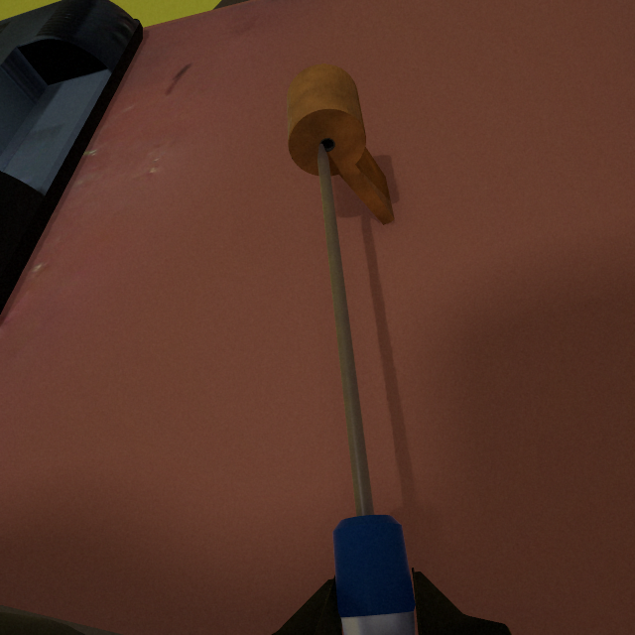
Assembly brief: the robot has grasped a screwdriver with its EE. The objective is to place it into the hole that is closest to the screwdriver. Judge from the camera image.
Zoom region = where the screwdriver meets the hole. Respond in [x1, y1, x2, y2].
[280, 130, 380, 230]
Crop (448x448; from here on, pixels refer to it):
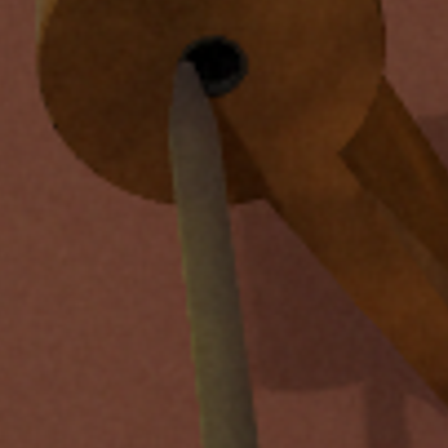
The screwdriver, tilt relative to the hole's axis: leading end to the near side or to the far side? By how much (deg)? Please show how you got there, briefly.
If it were straight, the screwdriver would be seen about 35° from end-on
It's seen about 38° from end-on
Its back end leans 38 - 35 = 3° to the far side, so its leading end points to the near side
=> Near side, 3°
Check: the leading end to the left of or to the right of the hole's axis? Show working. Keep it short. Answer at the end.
Leading end at [185, 68], hole at [212, 67]
Gap along the axis ≈ 0.2 mm
Pushed straight in, it lands at [185, 67]
Its miss has a component of 26.7 px left
Scale that way ≈ 12.05 px/mm
Offset = 26.7 / 12.05 = 2.2 mm
=> Left
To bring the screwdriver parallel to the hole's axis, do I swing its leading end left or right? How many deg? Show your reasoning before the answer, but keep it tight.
Leading end at [185, 68]
30 mm back along its center line: [216, 328]
If it were straight, that would be at [208, 313]
The difference has a component of 6.3 px right
At about 13.32 px/mm, that's 6.3 / 13.32 = 0.5 mm
Its back end leans asin(0.5 / 30) = 1° that way, so its leading end points left
=> Right, 1°
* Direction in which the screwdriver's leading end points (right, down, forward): [-0.07, -0.85, 0.53]
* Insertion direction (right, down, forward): [-0.05, -0.82, 0.57]
